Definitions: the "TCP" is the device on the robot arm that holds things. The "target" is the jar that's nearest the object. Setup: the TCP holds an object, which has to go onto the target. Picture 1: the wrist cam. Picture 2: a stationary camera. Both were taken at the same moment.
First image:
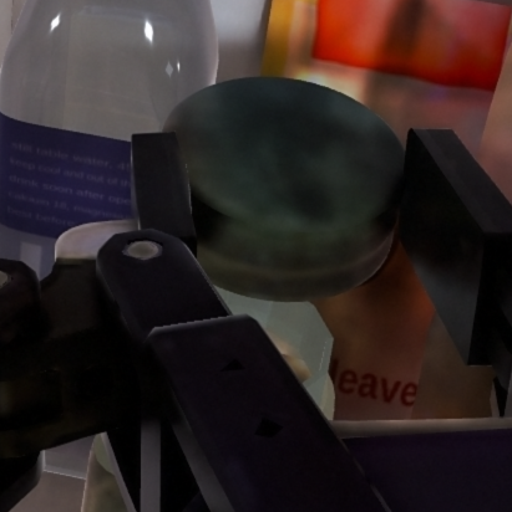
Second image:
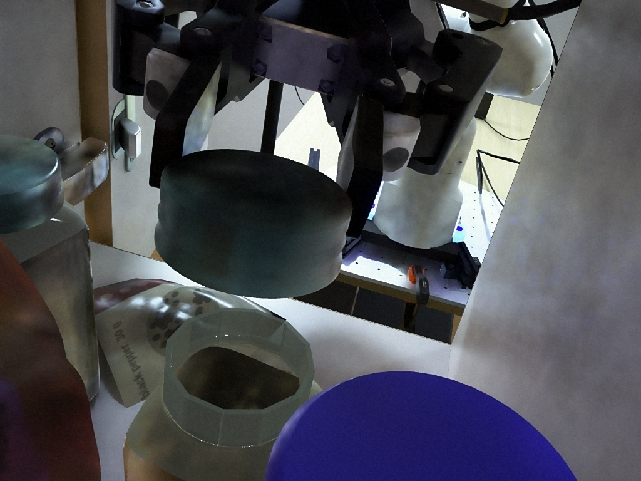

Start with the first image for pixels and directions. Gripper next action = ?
Swing the object's back end 7° away from the camera, pivoting on its bottom. Move the object 0.2 cm left and 0.3 cm away from the camera. Then push it straight on.
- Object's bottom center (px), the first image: (271, 212)
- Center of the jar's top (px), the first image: (237, 330)
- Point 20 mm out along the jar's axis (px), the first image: (251, 250)
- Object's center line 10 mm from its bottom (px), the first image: (278, 169)
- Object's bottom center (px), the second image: (250, 246)
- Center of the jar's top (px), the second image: (240, 356)
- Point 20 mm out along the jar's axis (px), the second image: (248, 296)
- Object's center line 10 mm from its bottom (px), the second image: (257, 208)
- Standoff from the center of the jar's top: 3.2 cm
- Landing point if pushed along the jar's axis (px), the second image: (237, 344)
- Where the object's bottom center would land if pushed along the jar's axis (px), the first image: (246, 344)

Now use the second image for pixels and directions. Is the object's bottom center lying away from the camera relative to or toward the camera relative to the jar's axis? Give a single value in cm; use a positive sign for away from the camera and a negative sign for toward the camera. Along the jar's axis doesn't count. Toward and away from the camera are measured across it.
0.4

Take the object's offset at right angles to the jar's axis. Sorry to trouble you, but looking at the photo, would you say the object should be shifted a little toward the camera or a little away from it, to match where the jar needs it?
toward
